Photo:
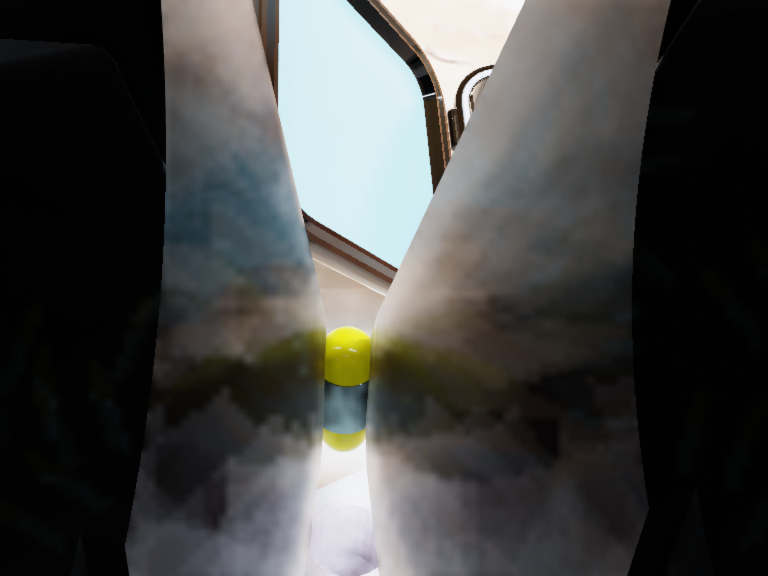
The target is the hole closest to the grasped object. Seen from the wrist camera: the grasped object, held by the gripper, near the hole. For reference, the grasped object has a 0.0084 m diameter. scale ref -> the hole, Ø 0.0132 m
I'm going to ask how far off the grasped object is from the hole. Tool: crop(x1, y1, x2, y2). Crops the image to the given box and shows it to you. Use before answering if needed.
crop(90, 146, 520, 576)
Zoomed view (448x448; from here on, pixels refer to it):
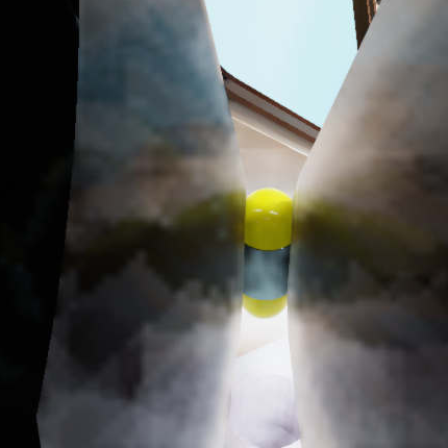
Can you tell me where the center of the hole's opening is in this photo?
(269, 409)
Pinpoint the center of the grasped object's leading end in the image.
(263, 311)
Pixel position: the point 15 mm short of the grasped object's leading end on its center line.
(267, 233)
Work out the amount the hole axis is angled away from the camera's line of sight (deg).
37°
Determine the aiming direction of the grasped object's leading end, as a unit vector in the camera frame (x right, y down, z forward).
[-0.07, 0.85, 0.52]
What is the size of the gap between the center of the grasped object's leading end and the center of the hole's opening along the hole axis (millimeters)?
13.2 mm
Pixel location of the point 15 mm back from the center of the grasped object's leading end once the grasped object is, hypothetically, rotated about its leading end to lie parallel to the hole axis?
(269, 233)
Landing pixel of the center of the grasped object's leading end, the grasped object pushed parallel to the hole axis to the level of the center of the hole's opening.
(258, 369)
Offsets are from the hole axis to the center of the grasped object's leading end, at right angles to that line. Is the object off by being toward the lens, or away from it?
Away from the lens, 7.2 mm.
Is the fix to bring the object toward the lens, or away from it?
Toward the lens, 7.2 mm.
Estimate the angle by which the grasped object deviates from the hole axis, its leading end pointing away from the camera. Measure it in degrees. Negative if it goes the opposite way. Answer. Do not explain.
0
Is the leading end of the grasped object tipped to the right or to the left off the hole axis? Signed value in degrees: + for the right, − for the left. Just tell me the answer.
1
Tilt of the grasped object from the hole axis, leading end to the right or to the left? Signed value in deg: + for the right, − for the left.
1
